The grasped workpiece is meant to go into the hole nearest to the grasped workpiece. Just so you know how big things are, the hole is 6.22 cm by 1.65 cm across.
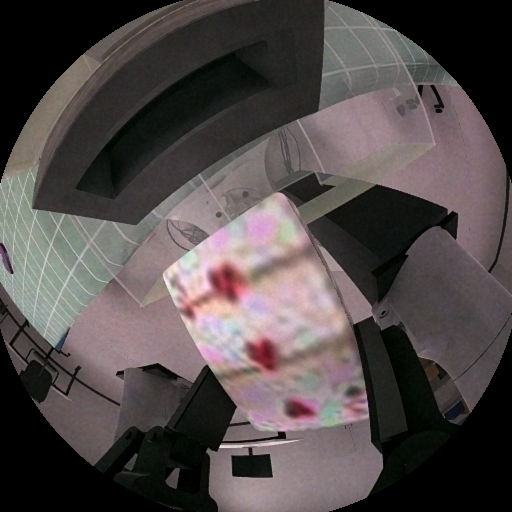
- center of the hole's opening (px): [165, 122]
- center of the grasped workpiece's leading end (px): [215, 238]
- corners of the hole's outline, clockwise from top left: [74, 188], [266, 39], [275, 85], [114, 199]
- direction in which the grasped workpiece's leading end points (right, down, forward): [-0.45, -0.89, 0.10]
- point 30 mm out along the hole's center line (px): [204, 214]
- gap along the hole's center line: 2.5 cm
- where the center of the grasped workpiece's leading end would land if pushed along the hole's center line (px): [190, 184]
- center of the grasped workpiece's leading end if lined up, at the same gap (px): [195, 193]
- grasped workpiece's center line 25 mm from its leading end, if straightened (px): [247, 301]
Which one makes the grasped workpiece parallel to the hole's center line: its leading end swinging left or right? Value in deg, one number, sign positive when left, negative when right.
1
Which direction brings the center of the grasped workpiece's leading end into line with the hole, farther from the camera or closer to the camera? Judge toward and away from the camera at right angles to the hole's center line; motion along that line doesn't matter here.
closer
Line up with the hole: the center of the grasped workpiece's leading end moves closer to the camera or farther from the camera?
closer
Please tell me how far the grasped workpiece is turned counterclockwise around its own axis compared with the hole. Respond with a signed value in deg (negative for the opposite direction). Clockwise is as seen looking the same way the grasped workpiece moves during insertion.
13
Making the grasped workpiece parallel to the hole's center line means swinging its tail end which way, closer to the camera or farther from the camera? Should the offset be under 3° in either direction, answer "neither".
neither
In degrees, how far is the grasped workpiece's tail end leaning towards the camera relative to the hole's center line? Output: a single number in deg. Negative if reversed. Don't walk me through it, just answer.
0
